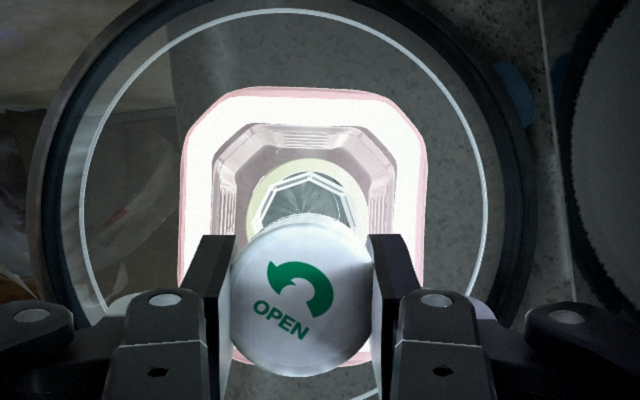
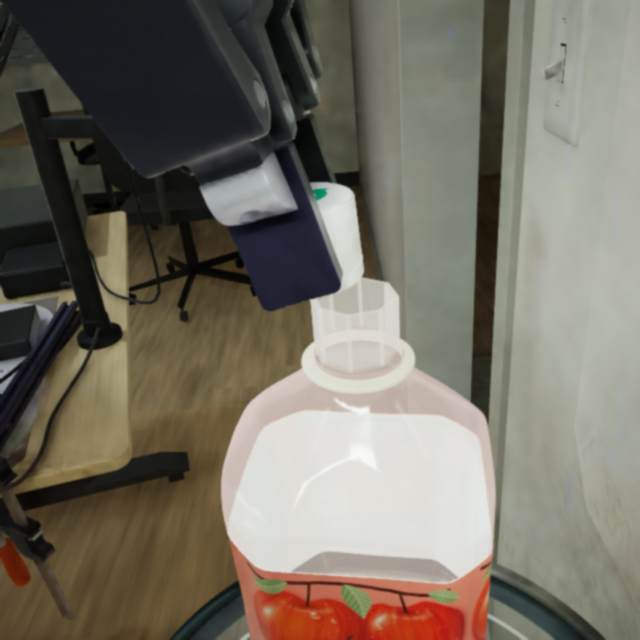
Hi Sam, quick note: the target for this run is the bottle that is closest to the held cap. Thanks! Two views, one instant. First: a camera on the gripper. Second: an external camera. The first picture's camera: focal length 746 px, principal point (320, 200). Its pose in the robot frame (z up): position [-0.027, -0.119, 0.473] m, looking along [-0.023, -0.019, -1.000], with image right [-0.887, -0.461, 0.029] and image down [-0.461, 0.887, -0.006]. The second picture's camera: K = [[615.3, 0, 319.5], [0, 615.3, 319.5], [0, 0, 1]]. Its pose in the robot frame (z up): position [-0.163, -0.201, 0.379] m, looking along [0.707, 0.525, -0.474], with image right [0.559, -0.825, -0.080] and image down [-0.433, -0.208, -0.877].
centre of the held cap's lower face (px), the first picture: (304, 284)
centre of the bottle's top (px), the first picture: (306, 226)
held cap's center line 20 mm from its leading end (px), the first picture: (304, 299)
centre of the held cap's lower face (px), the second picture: (308, 277)
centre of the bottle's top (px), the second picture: (353, 295)
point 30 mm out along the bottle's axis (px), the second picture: (347, 192)
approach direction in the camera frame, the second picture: [0.08, 0.88, 0.47]
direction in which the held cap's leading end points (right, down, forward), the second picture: [0.11, 0.88, 0.46]
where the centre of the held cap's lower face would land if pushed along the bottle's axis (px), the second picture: (309, 295)
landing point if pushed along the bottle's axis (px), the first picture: (304, 282)

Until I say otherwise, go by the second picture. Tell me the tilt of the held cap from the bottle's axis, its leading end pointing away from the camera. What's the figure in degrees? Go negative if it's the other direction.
-1

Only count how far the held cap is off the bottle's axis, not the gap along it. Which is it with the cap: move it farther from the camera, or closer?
Move it closer to the camera, 2.1 mm.

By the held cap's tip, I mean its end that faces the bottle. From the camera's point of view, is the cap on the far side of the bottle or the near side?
The far side

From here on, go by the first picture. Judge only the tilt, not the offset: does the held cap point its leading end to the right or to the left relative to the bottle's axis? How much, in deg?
right, 1°
